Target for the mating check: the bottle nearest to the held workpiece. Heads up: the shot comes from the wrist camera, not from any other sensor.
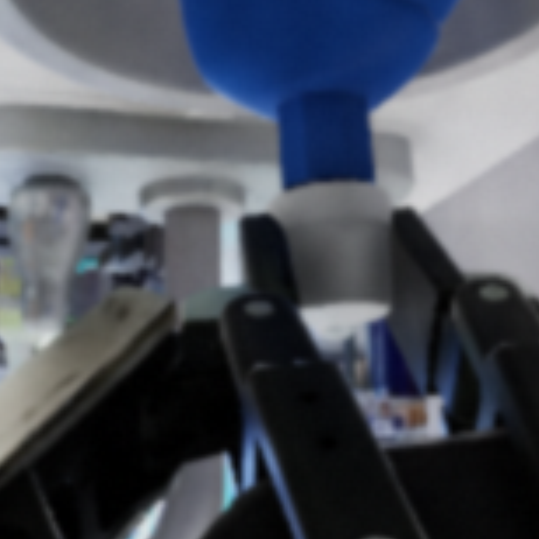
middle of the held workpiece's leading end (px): [328, 204]
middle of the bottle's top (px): [329, 191]
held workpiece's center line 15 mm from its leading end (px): [334, 276]
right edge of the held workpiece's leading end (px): [391, 198]
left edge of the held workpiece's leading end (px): [265, 209]
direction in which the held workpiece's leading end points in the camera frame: [-0.01, -0.92, 0.40]
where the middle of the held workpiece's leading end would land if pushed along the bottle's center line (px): [327, 188]
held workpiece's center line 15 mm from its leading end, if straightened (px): [333, 277]
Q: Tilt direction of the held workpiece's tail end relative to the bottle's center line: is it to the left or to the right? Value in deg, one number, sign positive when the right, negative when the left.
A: 1
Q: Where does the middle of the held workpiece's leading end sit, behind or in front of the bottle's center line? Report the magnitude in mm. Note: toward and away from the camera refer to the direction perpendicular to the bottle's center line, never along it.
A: Can't tell exactly from this view: probably between 8 mm in front and 2 mm behind. A closer look or another angle would help.
